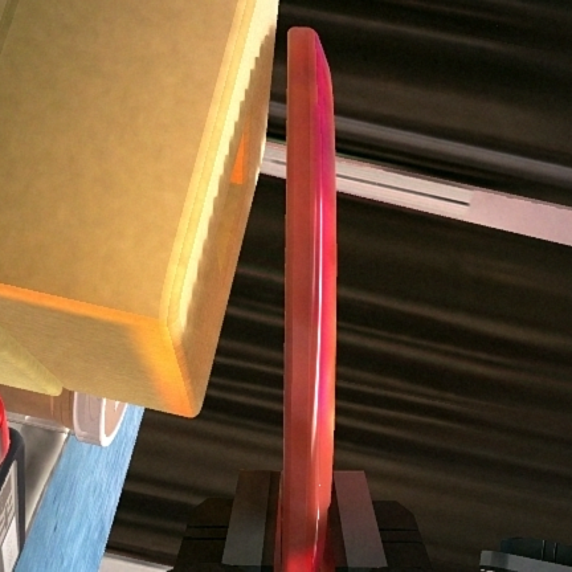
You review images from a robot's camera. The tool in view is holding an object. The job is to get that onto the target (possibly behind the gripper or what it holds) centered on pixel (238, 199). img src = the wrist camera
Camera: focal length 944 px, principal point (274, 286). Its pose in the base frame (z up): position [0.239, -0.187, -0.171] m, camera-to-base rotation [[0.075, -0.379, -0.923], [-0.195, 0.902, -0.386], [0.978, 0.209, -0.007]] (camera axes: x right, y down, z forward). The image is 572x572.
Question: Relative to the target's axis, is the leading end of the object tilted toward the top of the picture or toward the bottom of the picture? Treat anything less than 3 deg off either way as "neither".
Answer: down

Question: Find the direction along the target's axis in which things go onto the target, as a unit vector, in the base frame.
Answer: [0.00, 0.00, -1.00]

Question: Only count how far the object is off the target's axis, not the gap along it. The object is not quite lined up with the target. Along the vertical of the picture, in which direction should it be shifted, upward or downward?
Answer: Upward

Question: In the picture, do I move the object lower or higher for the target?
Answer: Move it higher in the picture.

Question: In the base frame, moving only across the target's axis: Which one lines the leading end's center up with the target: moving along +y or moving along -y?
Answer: -y

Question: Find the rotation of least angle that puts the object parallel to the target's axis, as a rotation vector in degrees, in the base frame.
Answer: [-10, -5, 0]

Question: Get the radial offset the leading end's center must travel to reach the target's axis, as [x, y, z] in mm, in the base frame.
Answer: [10.5, -14.3, 0.0]

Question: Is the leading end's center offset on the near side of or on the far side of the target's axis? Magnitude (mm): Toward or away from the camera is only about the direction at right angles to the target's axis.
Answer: Can't tell exactly from this view: probably between 1 mm to the far side and 14 mm to the far side. A closer look or another angle would help.

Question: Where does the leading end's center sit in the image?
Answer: (284, 308)

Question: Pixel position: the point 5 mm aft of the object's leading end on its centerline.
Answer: (312, 309)

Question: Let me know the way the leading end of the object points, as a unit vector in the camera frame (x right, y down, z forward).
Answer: [-1.00, -0.01, 0.01]

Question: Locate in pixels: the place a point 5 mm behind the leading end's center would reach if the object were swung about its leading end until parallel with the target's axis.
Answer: (311, 314)

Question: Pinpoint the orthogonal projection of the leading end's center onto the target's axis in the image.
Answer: (305, 214)

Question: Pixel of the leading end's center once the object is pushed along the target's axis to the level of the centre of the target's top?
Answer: (219, 295)
